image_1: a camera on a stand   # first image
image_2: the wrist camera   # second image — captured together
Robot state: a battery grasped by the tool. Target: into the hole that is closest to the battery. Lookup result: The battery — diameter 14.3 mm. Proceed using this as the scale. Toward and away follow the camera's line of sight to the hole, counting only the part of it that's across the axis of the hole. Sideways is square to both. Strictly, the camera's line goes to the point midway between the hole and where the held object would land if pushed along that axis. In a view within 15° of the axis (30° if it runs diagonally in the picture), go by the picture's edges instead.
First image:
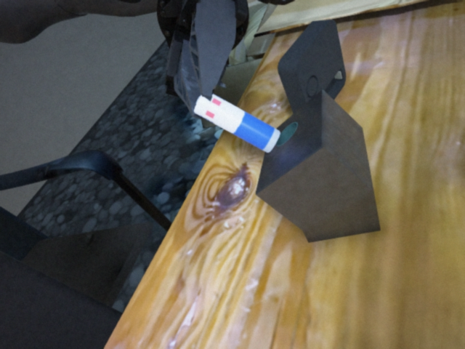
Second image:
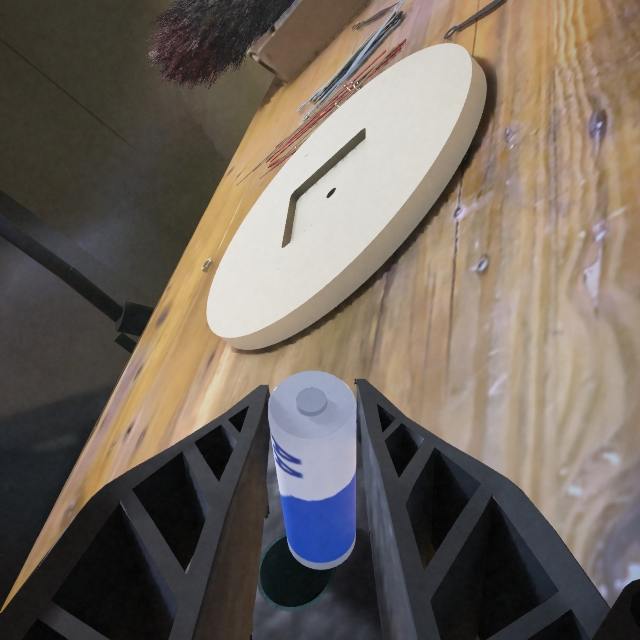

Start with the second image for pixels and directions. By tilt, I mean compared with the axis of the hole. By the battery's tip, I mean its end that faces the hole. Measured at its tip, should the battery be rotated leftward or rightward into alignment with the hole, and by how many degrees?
Rightward, 14°
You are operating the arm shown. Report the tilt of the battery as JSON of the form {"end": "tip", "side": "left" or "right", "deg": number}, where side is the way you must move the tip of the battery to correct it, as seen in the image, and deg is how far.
{"end": "tip", "side": "right", "deg": 14}
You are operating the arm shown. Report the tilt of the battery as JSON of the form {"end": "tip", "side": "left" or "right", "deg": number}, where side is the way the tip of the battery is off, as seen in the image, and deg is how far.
{"end": "tip", "side": "left", "deg": 14}
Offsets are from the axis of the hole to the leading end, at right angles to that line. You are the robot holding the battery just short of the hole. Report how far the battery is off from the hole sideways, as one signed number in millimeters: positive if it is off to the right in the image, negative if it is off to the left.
+6 mm
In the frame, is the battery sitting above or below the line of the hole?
Above
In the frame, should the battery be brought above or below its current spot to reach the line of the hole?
Below
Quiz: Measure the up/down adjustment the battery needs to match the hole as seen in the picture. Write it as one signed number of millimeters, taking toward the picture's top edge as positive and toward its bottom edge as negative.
-5 mm
